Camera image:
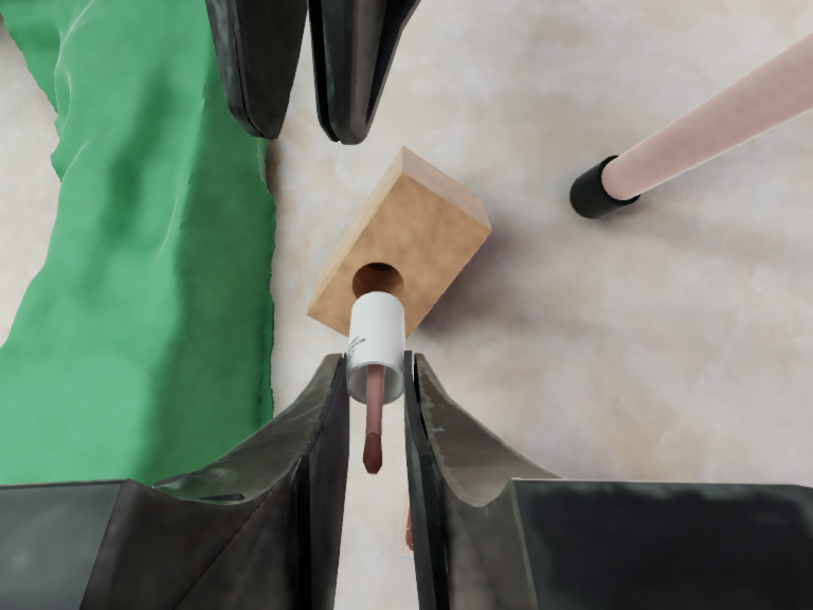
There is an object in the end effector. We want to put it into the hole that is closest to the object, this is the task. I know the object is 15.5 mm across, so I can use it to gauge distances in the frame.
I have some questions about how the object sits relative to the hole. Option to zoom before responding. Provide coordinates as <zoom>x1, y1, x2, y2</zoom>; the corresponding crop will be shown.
<zoom>230, 190, 520, 480</zoom>
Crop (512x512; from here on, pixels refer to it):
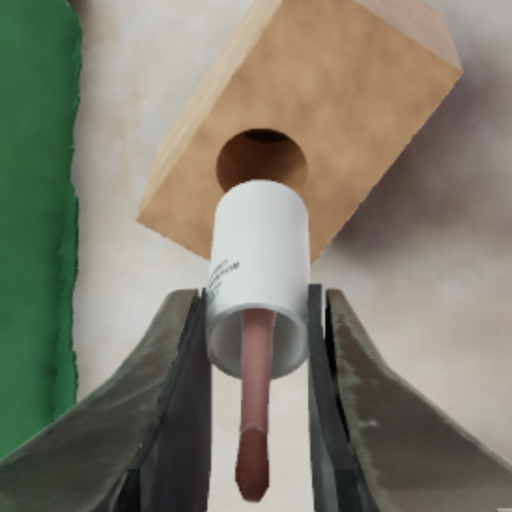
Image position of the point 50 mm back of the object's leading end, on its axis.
(253, 445)
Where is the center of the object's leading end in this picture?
(261, 216)
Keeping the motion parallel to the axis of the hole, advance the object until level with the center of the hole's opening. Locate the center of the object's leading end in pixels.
(267, 153)
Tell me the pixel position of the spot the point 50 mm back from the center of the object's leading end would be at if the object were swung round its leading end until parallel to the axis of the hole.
(243, 416)
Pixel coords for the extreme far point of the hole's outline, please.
(258, 209)
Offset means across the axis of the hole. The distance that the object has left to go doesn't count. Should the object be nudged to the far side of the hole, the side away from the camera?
Yes
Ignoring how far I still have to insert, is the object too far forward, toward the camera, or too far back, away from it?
It's too far forward.
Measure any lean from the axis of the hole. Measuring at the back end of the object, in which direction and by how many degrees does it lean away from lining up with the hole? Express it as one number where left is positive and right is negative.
-2°
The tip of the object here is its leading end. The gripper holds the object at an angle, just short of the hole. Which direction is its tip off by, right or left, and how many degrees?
Left, 2 degrees
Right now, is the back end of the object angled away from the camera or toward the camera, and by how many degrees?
Away from the camera, 6 degrees
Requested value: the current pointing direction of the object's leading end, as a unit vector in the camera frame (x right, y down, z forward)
[-0.02, -0.57, 0.82]
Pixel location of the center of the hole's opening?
(261, 170)
